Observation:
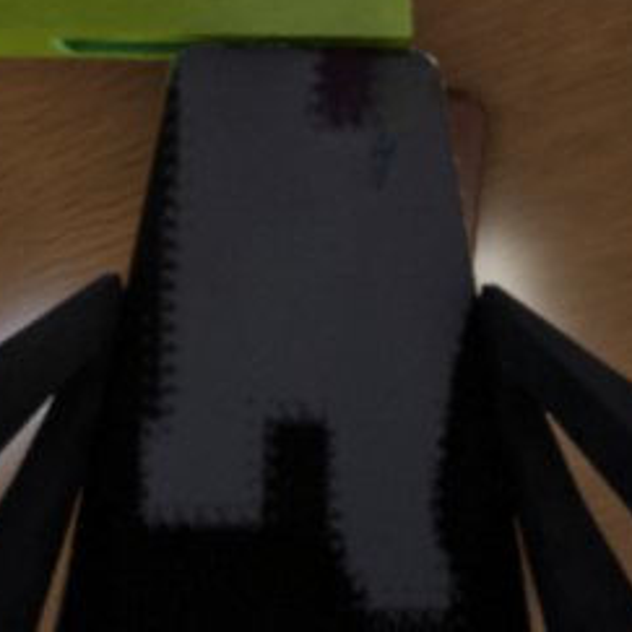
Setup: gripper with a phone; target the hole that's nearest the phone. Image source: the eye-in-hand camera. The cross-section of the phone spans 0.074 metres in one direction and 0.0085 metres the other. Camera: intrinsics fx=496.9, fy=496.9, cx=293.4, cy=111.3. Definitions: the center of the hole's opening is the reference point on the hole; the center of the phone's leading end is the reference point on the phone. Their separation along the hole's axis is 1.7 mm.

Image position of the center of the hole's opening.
[188, 48]

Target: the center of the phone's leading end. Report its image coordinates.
[305, 52]

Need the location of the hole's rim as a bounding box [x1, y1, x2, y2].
[61, 39, 315, 56]

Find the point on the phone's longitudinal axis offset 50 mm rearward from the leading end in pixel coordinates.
[301, 219]

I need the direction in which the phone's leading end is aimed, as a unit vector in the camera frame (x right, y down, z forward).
[0.03, -0.84, 0.54]

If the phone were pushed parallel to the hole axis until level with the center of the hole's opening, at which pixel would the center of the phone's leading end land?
[305, 47]

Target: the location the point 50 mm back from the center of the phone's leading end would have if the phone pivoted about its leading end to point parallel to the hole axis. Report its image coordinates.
[299, 231]

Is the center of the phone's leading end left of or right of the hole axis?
right

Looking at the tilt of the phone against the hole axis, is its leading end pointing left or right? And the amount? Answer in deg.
right, 1°

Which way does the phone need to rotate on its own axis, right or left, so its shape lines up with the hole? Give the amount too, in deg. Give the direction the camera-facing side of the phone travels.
left, 2°

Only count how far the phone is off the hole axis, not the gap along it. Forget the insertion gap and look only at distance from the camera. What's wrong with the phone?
Too close to the camera.

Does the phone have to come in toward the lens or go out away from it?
out

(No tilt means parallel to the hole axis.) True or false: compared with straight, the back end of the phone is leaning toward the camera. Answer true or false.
true
